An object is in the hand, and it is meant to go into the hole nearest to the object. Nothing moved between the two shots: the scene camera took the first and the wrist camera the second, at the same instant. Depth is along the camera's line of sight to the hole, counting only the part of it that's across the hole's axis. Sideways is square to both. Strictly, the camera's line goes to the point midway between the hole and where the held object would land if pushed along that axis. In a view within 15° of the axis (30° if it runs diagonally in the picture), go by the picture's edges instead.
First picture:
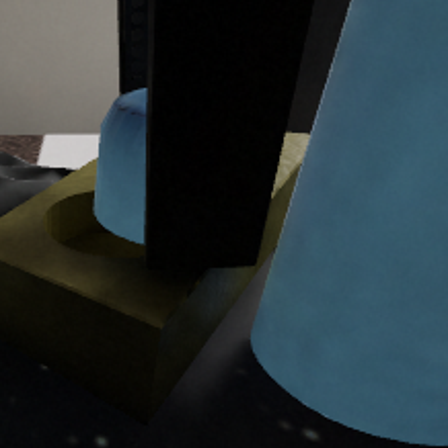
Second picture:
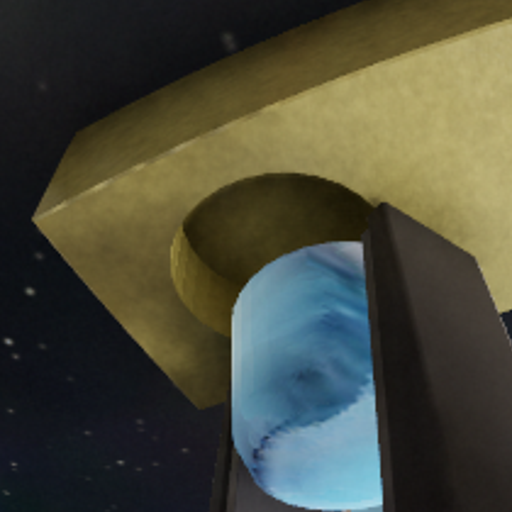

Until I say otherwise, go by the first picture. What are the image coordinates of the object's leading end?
[168, 211]
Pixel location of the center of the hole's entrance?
[113, 219]
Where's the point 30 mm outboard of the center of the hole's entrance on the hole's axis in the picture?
[120, 118]
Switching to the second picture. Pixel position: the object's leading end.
[336, 323]
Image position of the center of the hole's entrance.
[283, 269]
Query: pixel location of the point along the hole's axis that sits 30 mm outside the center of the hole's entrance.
[288, 402]
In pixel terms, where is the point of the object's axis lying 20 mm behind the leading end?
[348, 409]
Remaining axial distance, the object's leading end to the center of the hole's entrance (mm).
4 mm
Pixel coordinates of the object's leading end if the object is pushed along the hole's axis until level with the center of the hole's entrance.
[334, 308]
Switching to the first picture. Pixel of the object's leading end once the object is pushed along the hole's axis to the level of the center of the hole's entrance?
[166, 224]
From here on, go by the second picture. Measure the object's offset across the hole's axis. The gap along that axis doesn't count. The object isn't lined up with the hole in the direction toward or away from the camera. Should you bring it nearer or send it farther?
Nearer
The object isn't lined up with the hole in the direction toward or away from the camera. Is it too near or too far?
Too far
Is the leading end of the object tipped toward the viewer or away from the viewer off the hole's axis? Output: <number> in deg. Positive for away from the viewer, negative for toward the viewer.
-1
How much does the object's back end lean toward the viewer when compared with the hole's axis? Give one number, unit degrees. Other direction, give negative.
-1
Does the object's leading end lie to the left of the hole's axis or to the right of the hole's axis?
Right
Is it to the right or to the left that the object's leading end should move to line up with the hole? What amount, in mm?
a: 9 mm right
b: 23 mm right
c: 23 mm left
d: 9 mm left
d
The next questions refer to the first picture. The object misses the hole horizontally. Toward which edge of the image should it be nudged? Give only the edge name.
left
